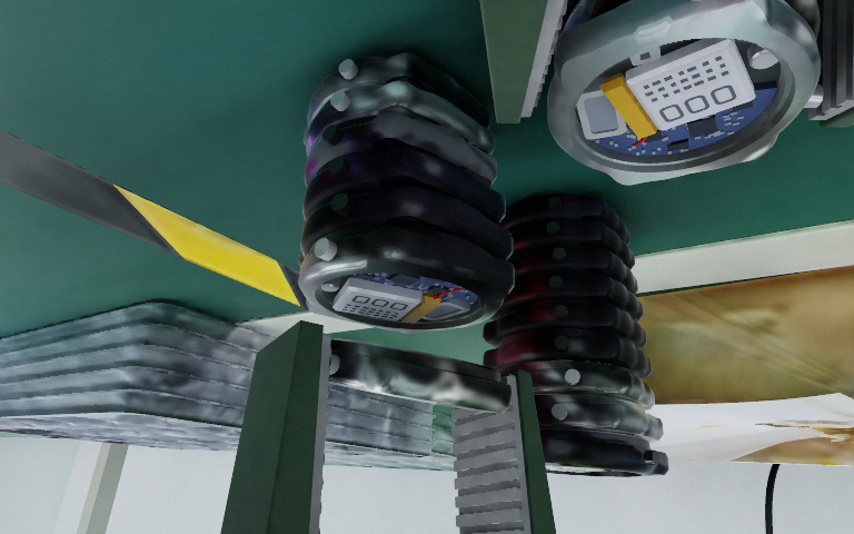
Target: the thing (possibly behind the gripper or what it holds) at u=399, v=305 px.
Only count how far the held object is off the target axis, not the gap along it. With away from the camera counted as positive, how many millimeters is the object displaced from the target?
10.9 mm
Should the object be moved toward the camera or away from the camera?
toward the camera
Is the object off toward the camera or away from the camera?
away from the camera
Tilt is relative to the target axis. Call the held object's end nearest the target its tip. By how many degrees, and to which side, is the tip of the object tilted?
6° to the right
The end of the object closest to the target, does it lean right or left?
It leans right.
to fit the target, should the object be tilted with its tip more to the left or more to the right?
left
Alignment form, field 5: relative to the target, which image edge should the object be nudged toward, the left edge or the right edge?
Left edge
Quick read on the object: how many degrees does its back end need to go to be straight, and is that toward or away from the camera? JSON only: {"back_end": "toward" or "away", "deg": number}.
{"back_end": "toward", "deg": 11}
